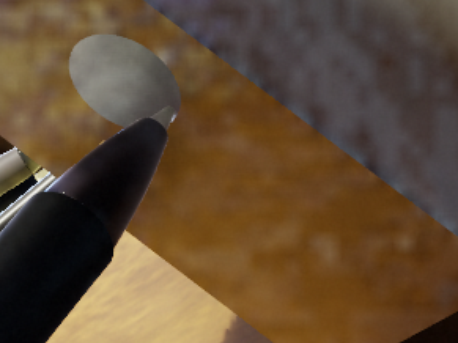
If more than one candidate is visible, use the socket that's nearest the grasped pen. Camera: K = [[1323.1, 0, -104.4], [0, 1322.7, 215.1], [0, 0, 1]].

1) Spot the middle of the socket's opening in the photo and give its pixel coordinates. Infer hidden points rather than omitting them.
(123, 83)
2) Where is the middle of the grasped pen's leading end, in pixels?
(171, 108)
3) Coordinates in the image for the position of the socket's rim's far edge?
(102, 116)
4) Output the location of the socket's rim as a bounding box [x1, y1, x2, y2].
[68, 34, 181, 130]
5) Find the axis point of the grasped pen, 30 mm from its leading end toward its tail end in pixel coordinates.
(27, 281)
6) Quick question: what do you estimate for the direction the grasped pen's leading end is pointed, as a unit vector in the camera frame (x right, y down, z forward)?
[0.60, -0.64, 0.48]
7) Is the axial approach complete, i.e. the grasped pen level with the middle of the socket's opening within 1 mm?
Yes
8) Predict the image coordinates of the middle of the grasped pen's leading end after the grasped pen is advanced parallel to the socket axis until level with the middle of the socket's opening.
(173, 105)
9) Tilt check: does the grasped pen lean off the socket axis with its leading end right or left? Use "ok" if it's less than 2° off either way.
Right
